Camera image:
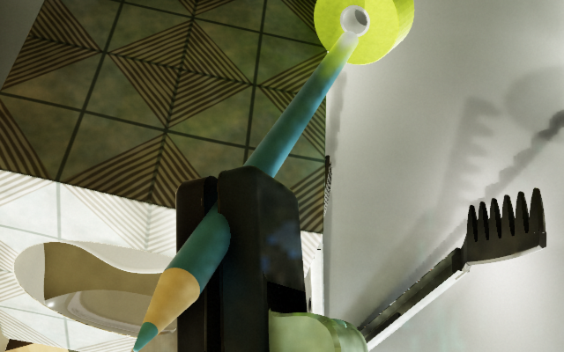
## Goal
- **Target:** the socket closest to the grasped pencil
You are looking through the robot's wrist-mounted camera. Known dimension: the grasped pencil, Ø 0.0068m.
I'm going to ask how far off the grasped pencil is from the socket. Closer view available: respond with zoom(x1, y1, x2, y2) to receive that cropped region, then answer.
zoom(310, 0, 410, 100)
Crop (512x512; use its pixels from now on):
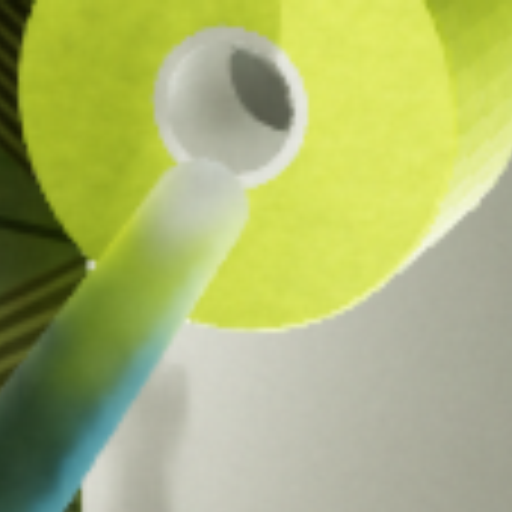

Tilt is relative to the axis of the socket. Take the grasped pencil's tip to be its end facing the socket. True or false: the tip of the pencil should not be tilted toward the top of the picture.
False

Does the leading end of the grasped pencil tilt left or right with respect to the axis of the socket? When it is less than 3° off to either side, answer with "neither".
Left

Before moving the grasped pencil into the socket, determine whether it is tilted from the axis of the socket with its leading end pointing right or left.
Left

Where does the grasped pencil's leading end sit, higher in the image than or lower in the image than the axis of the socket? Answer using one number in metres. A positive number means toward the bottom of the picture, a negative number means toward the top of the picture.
0.005

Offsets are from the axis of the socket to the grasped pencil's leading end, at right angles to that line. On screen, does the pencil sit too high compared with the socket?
No
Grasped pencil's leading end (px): [202, 202]
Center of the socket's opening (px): [229, 108]
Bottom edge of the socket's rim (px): [226, 174]
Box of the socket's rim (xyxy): [166, 40, 294, 175]
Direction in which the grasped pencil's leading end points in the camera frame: [0.26, -0.42, 0.87]
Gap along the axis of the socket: 0.005 m
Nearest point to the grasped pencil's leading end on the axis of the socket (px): [202, 126]
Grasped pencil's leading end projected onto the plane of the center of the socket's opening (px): [230, 183]
